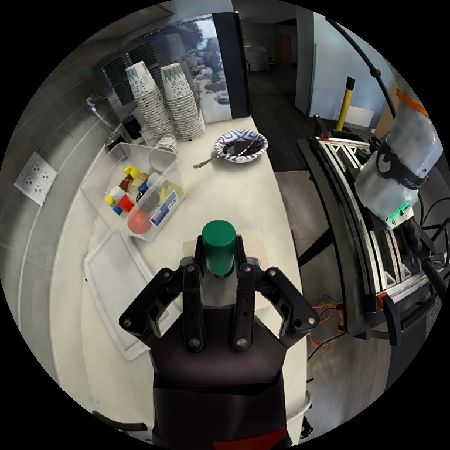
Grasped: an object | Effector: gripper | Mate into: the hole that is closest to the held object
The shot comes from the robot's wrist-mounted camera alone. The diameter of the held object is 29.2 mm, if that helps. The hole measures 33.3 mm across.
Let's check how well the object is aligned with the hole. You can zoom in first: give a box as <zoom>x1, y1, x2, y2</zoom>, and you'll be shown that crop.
<zoom>160, 220, 260, 320</zoom>
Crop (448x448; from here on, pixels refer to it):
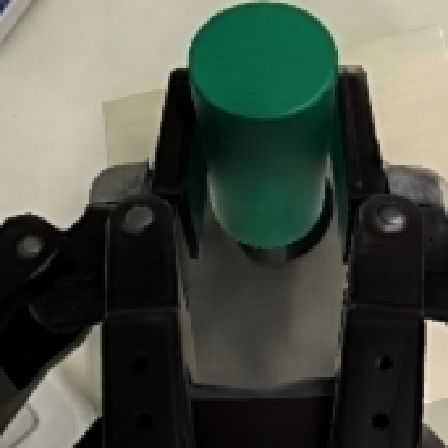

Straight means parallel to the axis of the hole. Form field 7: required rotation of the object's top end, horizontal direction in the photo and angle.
Left, 9°

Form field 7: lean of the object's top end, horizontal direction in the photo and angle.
Right, 9°

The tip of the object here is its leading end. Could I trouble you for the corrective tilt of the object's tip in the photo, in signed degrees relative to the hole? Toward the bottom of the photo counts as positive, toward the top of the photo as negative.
-14°

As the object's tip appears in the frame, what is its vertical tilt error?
Tip tilted down
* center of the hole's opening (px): [273, 204]
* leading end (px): [267, 197]
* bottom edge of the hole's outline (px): [272, 264]
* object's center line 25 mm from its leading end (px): [265, 150]
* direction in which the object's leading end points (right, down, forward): [-0.01, 0.65, 0.76]
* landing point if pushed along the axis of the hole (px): [272, 203]
